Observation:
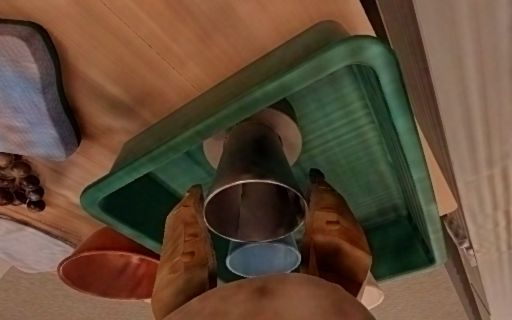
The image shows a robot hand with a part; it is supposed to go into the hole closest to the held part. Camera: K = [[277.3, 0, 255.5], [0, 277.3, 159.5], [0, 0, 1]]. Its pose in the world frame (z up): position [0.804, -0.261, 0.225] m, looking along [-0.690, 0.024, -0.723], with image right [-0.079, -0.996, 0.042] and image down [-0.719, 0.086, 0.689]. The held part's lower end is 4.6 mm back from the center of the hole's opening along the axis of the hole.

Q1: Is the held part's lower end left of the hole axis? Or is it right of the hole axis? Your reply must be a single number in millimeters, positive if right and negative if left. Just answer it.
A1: 0
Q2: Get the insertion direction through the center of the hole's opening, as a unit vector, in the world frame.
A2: [0.00, 0.00, -1.00]
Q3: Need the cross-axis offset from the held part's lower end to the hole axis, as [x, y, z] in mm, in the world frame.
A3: [-12.3, 0.6, 0.0]
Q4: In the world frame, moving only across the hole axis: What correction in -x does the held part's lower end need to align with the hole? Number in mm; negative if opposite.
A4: 12
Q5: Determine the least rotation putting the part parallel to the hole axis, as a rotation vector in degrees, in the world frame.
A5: [1, 0, 0]
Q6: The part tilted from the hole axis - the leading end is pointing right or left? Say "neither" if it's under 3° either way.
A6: neither
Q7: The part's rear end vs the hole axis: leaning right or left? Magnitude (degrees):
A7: left, 1°
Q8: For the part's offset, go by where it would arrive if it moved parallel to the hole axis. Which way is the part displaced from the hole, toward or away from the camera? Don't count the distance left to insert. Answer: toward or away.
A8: toward
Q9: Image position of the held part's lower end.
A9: (252, 141)
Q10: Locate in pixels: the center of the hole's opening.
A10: (252, 148)
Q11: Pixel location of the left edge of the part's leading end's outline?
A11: (227, 142)
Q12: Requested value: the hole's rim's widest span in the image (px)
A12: 60 px
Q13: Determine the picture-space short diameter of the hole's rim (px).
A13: 45 px
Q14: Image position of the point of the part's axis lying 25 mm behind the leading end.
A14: (253, 161)
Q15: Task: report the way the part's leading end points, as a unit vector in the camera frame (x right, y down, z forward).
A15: [-0.03, -0.69, 0.72]
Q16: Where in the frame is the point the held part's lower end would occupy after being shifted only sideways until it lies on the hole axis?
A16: (253, 151)
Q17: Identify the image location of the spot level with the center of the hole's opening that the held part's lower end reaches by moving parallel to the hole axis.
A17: (252, 137)
